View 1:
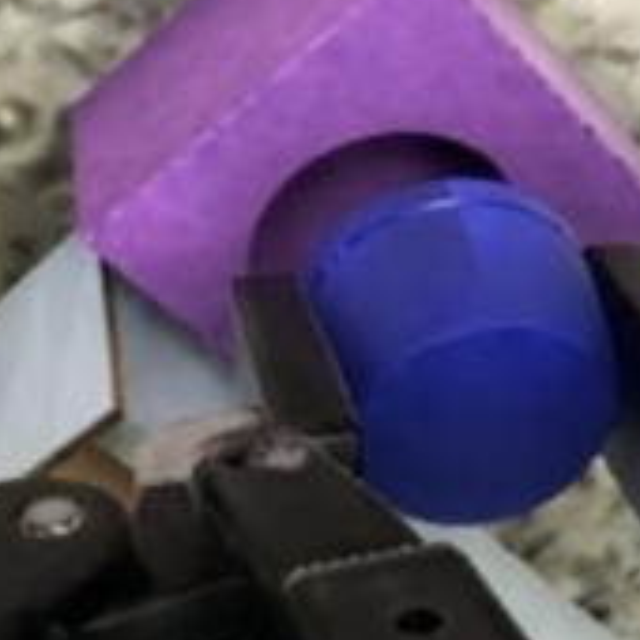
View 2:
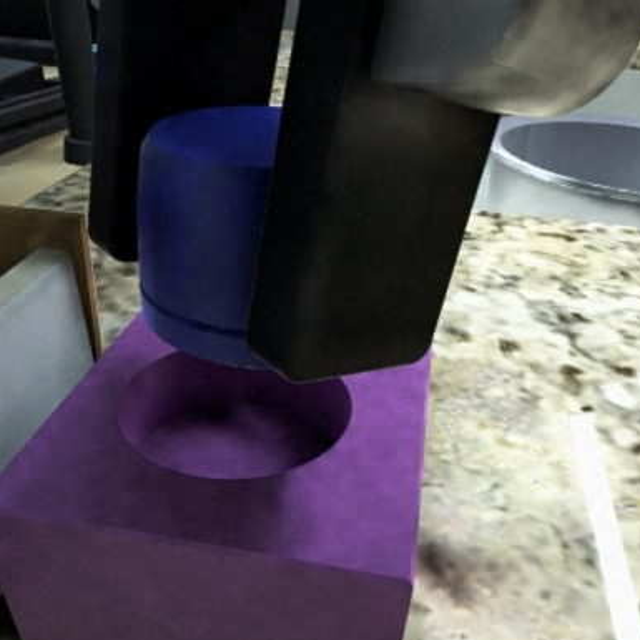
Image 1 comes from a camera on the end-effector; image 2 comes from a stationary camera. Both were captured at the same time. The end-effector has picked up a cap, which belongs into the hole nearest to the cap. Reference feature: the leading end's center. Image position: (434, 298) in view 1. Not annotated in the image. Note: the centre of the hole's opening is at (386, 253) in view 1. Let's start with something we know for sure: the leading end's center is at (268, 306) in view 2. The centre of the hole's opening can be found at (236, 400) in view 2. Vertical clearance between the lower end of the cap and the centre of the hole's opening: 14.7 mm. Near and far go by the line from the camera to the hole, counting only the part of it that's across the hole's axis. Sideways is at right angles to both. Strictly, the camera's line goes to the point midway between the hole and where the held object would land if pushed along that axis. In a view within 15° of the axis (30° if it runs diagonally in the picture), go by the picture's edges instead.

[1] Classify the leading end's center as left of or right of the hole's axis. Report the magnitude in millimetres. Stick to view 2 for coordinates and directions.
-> right, 4.5 mm
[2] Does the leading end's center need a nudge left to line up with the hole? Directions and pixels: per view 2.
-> yes
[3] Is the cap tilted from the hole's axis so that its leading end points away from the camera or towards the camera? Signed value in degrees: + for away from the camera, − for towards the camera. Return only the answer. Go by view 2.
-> 0
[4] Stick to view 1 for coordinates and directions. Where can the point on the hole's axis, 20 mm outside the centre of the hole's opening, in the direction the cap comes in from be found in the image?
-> (423, 359)
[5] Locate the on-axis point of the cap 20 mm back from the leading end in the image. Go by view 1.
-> (481, 420)
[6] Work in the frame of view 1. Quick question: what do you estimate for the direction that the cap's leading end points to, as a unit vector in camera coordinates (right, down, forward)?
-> [-0.08, -0.53, 0.84]
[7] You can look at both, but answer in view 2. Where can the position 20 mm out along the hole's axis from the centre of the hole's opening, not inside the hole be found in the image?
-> (232, 270)
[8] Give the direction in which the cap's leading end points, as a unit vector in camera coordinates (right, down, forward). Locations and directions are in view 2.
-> [-0.04, 0.80, 0.60]
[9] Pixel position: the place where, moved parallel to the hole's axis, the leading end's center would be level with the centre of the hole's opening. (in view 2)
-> (268, 398)
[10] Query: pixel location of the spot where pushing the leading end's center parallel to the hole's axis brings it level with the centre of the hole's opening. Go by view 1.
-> (406, 223)
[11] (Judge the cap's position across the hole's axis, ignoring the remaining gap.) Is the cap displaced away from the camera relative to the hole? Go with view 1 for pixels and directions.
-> No
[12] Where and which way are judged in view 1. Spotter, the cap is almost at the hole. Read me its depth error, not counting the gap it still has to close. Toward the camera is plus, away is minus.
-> +3.1 mm
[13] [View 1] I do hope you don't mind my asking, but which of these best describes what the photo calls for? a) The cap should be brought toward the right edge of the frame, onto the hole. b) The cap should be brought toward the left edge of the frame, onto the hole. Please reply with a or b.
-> b
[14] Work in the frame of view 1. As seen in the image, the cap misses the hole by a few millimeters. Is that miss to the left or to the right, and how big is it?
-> To the right, 3.3 mm
